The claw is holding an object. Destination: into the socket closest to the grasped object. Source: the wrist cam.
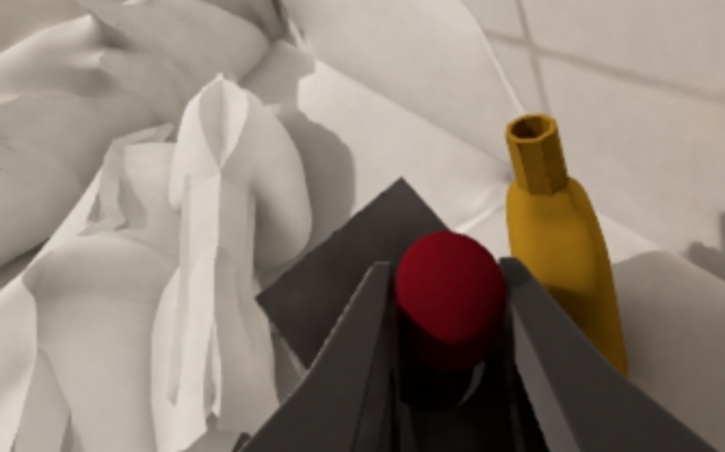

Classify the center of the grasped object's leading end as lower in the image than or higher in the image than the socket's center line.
Higher
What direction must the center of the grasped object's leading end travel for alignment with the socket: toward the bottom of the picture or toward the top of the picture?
Down
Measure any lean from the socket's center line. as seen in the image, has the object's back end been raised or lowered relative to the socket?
it's been lowered.
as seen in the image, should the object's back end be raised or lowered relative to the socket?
it should be raised.
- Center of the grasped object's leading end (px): [448, 312]
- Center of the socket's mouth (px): [426, 346]
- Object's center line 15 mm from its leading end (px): [457, 296]
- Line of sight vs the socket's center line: 9°
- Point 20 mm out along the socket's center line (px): [437, 325]
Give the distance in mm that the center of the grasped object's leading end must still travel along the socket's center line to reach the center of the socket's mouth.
Can't tell exactly when looking along the axis: about 0 to 5 mm. A side view would help.
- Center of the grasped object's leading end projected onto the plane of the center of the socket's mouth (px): [446, 316]
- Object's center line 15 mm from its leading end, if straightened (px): [458, 293]
